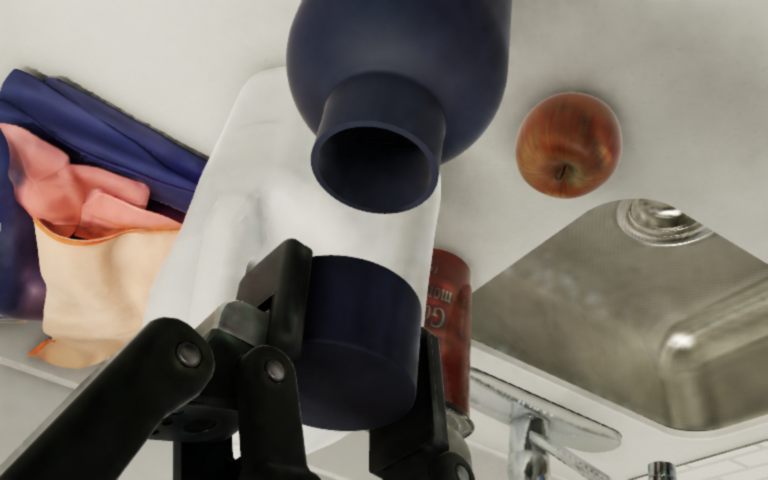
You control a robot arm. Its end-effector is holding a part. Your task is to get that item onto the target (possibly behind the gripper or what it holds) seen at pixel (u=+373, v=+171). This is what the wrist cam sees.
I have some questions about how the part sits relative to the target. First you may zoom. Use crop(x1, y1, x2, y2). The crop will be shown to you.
crop(100, 40, 540, 480)
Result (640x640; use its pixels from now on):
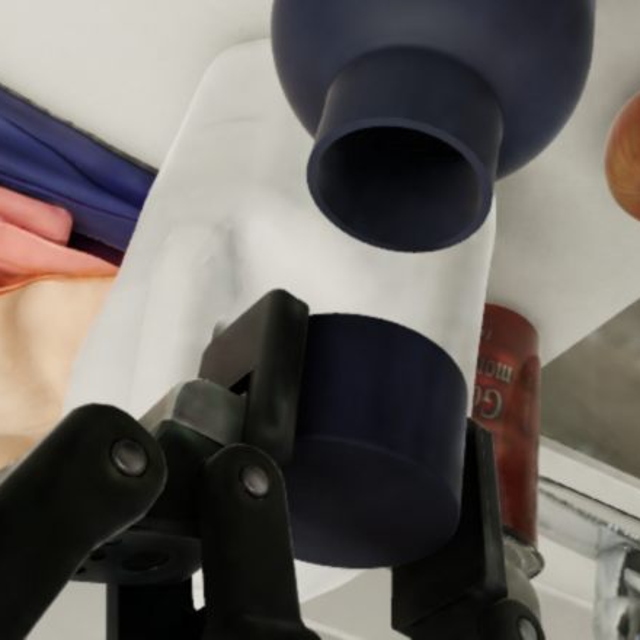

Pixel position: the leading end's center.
(354, 386)

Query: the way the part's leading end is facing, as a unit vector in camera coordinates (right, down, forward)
[0.10, -0.72, 0.68]

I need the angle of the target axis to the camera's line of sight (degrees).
46°

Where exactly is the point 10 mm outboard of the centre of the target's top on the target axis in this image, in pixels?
(389, 228)

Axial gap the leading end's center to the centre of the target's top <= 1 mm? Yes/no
No

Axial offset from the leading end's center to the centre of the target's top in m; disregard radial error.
0.034 m

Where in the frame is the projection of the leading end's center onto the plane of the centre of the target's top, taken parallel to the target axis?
(385, 250)

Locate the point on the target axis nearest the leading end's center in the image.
(366, 331)

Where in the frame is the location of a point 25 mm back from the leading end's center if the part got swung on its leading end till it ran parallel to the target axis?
(326, 509)

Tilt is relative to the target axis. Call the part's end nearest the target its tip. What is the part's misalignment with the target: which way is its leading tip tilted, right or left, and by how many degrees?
Left, 2 degrees

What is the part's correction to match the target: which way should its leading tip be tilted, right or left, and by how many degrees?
Right, 2 degrees

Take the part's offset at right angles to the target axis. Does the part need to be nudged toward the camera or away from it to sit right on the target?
Toward it

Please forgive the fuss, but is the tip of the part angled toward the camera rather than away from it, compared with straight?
No

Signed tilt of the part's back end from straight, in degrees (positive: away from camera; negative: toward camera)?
-5°

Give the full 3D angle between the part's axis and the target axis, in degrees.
6°
